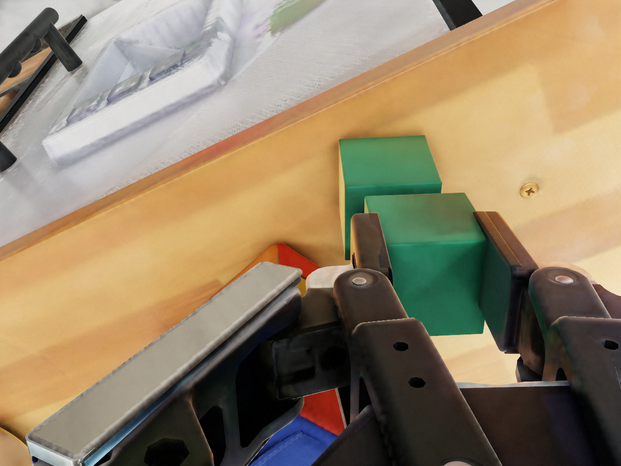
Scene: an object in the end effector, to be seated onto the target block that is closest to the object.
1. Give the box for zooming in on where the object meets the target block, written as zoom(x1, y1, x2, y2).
zoom(290, 130, 530, 370)
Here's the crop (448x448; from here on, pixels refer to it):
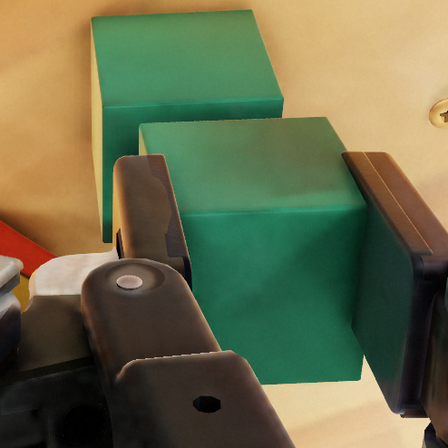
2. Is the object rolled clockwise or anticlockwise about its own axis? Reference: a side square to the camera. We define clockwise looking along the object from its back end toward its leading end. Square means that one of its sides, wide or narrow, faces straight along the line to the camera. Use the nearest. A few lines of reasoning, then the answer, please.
Across its leading end, its midline runs from [137, 205] to [319, 198]
Square to the camera, that would run from [142, 233] to [316, 169]
So it's rolled about 21° clockwise
Answer: clockwise
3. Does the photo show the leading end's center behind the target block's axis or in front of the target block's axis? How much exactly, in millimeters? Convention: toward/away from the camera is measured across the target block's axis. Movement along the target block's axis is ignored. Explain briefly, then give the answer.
Leading end at [228, 201], target block at [189, 174]
Gap along the axis ≈ 9.3 mm
Pushed straight on, it lands at [219, 167]
Its miss has a component of 0.7 px toward the viewer
Scale that way ≈ 4.71 px/mm
Offset = 0.7 / 4.71 = 0.1 mm
Answer: 0.1 mm in front
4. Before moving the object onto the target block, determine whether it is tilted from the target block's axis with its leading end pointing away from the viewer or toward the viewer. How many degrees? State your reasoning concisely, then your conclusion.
If it were straight, the object would be seen about 40° from end-on
It's seen about 31° from end-on
Its back end leans 40 - 31 = 9° toward the viewer, so its leading end points away from the viewer
Answer: 9° away
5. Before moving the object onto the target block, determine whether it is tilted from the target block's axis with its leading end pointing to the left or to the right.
left
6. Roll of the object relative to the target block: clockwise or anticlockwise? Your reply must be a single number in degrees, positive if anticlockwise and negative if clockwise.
-1
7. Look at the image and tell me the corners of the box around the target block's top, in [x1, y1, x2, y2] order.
[101, 96, 286, 245]
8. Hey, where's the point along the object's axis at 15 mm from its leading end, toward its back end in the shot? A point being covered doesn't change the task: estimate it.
[246, 249]
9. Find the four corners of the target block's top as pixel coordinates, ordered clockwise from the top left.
[101, 105], [286, 96], [269, 238], [101, 245]
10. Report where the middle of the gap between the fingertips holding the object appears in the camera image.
[248, 206]
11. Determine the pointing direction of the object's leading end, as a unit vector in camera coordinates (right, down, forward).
[-0.03, -0.47, 0.88]
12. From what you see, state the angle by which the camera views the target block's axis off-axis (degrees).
38
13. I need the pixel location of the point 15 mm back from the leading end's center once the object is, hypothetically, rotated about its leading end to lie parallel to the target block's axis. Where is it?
[244, 263]
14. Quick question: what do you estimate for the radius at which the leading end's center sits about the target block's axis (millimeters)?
5.1
